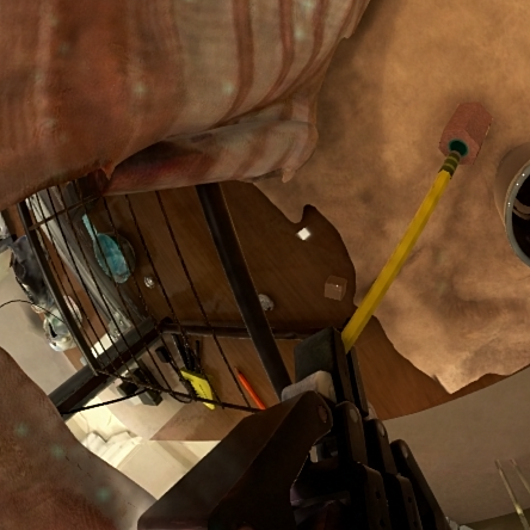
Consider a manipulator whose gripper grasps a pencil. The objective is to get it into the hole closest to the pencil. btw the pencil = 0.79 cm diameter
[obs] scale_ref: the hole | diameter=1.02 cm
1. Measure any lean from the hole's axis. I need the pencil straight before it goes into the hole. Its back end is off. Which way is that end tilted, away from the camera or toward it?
Away from the camera.

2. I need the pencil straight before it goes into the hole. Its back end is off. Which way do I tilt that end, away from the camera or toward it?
Toward the camera.

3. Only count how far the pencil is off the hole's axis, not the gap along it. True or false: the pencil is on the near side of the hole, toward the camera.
True

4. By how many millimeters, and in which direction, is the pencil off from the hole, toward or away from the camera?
3.2 mm toward the camera
